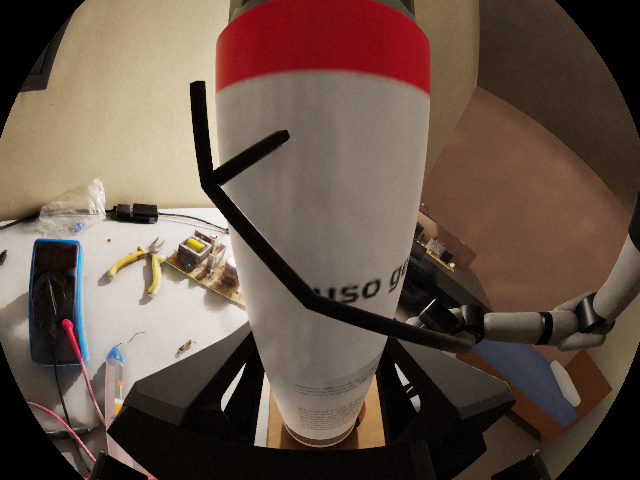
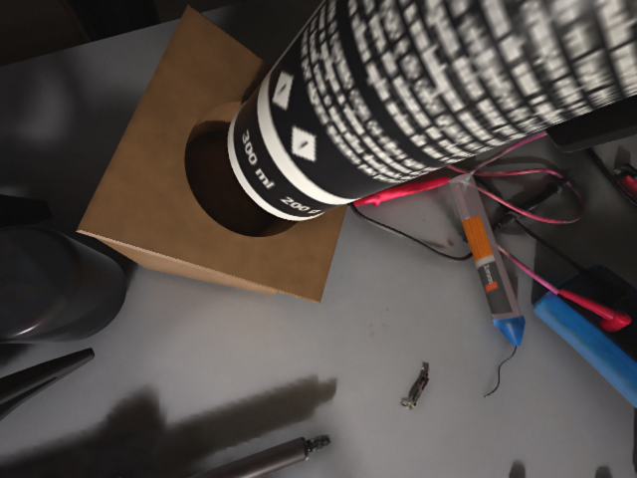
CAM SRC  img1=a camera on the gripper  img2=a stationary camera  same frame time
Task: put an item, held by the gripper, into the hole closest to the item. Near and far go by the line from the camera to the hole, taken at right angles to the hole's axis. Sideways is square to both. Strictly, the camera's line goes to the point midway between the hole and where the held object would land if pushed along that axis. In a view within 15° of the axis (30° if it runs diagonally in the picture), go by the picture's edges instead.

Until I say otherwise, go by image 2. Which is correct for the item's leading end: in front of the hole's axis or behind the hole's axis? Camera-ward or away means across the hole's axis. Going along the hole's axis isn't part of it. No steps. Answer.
Behind

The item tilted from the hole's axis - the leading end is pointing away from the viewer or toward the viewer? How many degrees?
Toward, 8°

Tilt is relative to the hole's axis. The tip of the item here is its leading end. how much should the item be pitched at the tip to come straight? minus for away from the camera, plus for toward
-8°

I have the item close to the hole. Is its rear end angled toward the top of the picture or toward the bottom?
Top

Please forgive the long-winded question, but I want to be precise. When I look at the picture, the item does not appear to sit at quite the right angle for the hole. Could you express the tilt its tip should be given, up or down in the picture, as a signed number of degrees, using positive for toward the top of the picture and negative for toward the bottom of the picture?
+3°
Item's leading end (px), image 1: (319, 415)
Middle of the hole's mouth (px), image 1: (330, 406)
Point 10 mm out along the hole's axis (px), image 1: (331, 400)
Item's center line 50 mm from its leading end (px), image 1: (320, 387)
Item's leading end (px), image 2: (289, 159)
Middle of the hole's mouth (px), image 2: (258, 170)
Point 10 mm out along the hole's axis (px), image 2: (267, 163)
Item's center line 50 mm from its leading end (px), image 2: (380, 92)
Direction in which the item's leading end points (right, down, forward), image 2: [-0.60, 0.16, 0.78]
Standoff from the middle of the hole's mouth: 4 mm
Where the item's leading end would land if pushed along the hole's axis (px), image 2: (285, 161)
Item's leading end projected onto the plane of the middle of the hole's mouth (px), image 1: (319, 417)

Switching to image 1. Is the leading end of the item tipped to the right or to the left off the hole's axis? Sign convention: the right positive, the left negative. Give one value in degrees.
0

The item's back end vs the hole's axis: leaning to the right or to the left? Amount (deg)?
0°
